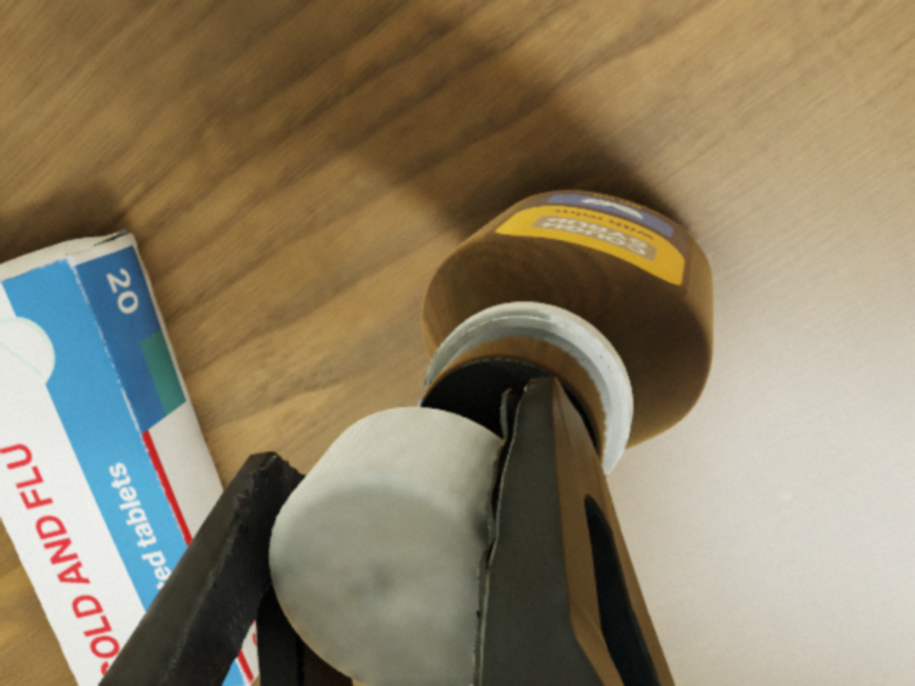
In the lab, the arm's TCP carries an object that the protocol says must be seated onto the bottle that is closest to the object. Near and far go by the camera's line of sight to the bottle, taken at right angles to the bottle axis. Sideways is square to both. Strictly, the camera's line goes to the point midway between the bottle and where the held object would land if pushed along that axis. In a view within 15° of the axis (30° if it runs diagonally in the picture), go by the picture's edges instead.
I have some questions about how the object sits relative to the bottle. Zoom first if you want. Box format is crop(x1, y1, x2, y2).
crop(270, 156, 800, 686)
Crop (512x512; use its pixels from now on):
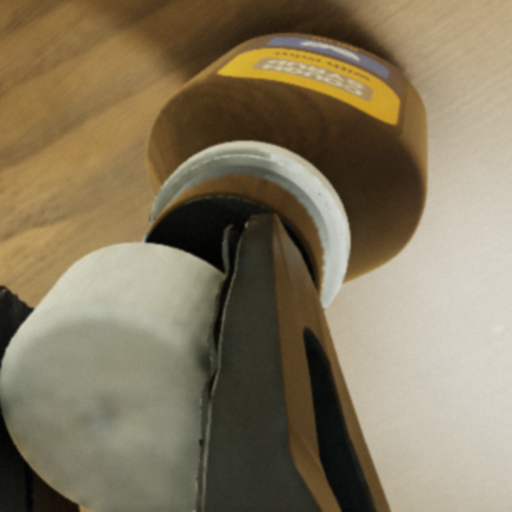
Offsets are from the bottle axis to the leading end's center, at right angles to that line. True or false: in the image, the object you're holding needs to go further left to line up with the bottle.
False
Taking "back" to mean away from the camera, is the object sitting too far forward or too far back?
too far back
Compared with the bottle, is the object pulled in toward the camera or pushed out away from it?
Pushed out
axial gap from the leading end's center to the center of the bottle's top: 9.1 mm
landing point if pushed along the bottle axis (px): (173, 320)
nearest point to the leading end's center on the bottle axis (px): (210, 311)
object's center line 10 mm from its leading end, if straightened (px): (132, 387)
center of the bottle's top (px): (225, 283)
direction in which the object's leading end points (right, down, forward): [0.28, -0.36, 0.89]
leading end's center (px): (155, 350)
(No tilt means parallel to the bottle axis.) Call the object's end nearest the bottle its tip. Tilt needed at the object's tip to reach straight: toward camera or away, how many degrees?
Away, 5°
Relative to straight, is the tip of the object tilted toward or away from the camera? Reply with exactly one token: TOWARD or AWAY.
TOWARD
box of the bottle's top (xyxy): [134, 193, 319, 368]
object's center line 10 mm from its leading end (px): (129, 393)
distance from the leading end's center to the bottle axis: 9.4 mm
